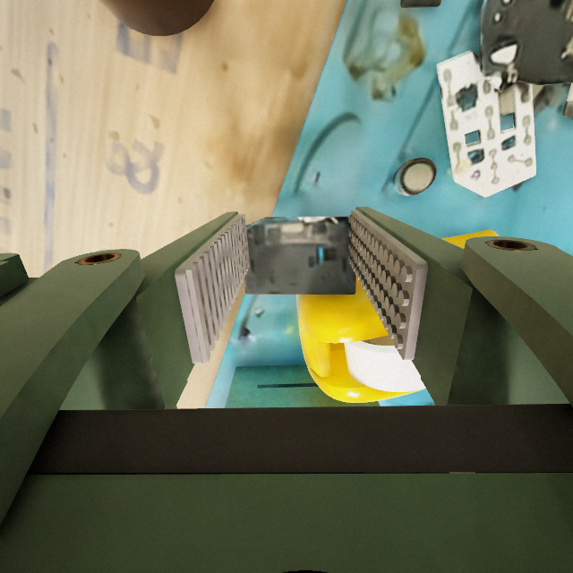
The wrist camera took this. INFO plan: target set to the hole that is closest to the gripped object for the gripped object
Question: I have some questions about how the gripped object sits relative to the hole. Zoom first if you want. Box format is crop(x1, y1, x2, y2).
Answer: crop(130, 180, 460, 510)
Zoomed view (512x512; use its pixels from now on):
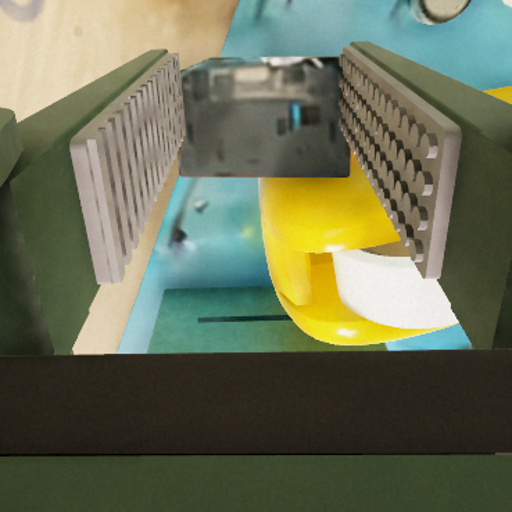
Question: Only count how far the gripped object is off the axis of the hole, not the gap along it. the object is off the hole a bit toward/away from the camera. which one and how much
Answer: toward, 11.9 mm
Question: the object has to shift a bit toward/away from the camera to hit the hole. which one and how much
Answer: away, 11.9 mm
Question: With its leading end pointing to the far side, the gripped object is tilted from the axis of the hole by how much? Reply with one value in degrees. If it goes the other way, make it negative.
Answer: -6
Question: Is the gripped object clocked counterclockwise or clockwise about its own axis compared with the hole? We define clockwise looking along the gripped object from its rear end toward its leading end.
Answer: clockwise
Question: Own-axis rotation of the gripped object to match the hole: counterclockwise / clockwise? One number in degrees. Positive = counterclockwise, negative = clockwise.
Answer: 7
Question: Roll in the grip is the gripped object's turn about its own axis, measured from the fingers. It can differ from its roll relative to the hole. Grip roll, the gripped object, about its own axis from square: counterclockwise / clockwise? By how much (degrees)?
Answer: 6° clockwise
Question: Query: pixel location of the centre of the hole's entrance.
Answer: (266, 318)
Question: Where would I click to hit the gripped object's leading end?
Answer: (262, 177)
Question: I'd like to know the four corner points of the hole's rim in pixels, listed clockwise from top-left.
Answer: (197, 317), (335, 313), (337, 318), (196, 322)
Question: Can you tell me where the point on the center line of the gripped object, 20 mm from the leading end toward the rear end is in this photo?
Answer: (259, 106)
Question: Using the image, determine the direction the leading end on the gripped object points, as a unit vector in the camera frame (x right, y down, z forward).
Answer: [0.05, 0.96, 0.26]
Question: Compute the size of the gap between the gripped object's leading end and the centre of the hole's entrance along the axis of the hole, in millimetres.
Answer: 58.7
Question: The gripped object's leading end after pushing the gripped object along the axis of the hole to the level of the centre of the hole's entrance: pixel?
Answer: (267, 342)
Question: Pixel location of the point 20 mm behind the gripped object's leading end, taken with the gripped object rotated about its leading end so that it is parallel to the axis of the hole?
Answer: (260, 107)
